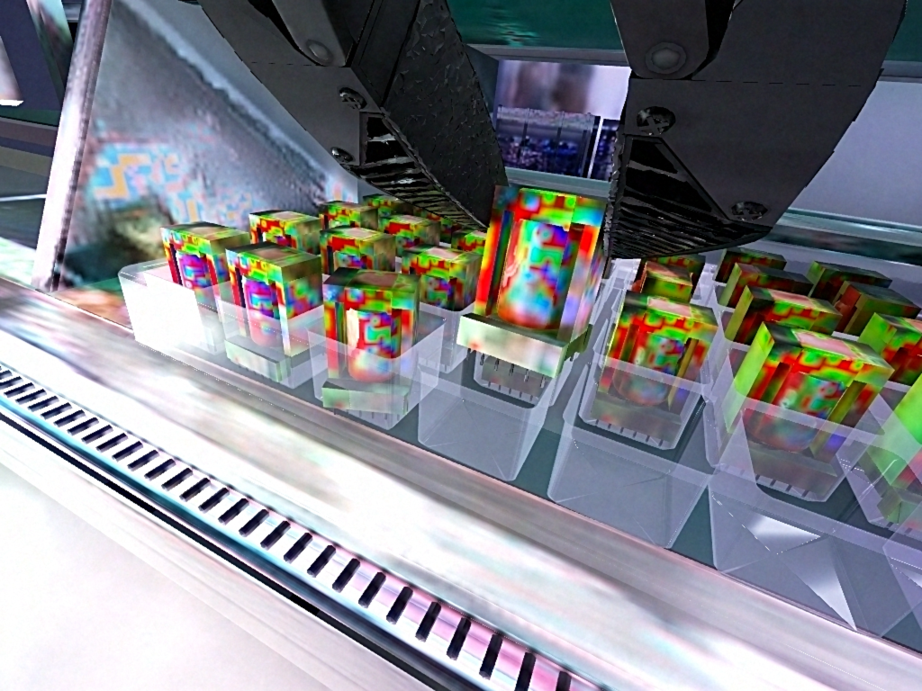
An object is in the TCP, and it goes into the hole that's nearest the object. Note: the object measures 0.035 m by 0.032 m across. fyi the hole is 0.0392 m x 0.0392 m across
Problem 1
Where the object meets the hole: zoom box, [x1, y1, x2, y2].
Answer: [320, 70, 730, 480]
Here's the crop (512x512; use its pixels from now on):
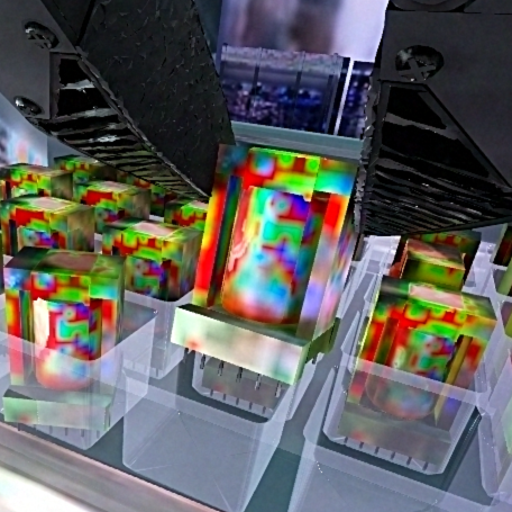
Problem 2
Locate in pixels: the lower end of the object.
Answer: (252, 363)
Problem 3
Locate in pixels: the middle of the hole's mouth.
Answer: (218, 363)
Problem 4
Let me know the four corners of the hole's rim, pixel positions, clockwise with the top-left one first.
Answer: (117, 372), (184, 318), (307, 355), (266, 426)
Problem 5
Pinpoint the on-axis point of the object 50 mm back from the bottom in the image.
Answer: (296, 166)
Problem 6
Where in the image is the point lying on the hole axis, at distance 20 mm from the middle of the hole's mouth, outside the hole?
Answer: (228, 296)
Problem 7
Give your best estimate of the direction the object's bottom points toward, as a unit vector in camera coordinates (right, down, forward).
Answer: [-0.16, 0.93, 0.34]
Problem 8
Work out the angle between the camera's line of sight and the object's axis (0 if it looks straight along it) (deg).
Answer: 70°
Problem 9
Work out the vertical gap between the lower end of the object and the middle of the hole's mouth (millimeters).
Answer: 3.8 mm
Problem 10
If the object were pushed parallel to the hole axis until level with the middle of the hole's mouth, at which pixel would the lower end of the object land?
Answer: (249, 375)
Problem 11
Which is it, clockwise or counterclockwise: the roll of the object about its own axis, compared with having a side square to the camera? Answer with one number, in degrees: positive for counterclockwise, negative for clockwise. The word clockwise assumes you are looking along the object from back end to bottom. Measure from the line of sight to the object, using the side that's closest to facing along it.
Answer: -18
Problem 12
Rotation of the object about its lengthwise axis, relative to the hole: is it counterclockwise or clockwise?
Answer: clockwise
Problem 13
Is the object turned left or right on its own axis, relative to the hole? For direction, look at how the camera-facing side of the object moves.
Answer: left
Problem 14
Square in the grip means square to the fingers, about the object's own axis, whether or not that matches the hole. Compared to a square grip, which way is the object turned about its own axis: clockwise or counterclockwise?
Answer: clockwise
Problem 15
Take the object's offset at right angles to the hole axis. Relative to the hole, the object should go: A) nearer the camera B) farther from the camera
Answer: B
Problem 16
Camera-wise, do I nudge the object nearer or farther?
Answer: farther
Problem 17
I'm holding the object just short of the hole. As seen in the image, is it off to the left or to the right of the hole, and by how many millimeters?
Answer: To the right, 8.9 mm
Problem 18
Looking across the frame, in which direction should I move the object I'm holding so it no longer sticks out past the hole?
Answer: To the left.
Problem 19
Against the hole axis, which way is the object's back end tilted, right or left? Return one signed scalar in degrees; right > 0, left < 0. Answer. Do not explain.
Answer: 2
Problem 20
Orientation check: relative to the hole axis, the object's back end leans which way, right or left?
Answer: right
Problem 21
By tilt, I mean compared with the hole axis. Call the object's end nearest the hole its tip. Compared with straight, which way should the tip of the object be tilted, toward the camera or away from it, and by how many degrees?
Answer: Away from the camera, 9°
